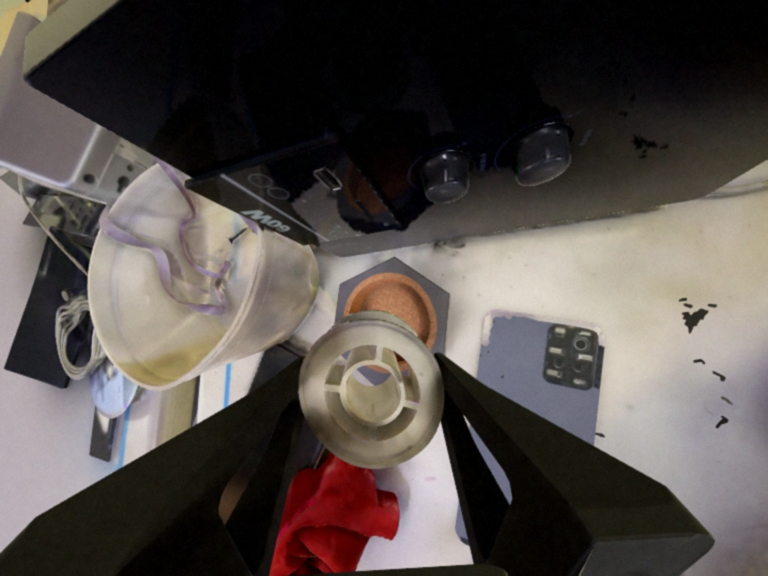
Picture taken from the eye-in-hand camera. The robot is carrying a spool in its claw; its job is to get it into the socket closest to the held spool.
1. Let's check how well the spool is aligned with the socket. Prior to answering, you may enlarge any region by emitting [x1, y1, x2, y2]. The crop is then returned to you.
[270, 260, 520, 510]
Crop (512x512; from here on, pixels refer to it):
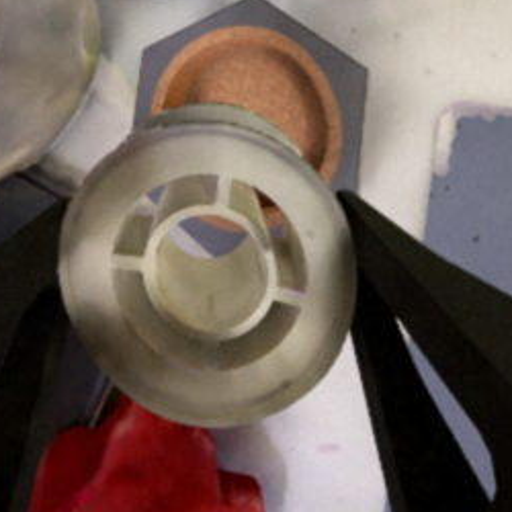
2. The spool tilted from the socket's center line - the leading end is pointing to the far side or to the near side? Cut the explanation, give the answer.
far side
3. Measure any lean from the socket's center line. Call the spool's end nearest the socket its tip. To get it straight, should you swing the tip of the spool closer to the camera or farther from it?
closer
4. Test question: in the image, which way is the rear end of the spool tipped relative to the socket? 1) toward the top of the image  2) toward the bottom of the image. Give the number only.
2
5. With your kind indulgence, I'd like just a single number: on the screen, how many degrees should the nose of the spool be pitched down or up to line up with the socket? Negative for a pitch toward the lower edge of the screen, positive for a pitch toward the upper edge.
-11°
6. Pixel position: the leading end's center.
(209, 218)
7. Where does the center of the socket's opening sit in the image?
(239, 126)
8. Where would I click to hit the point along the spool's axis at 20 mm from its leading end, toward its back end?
(208, 247)
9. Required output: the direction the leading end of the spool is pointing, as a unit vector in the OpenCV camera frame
[-0.03, 0.01, 1.00]
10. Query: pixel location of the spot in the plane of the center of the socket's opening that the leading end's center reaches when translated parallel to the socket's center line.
(249, 196)
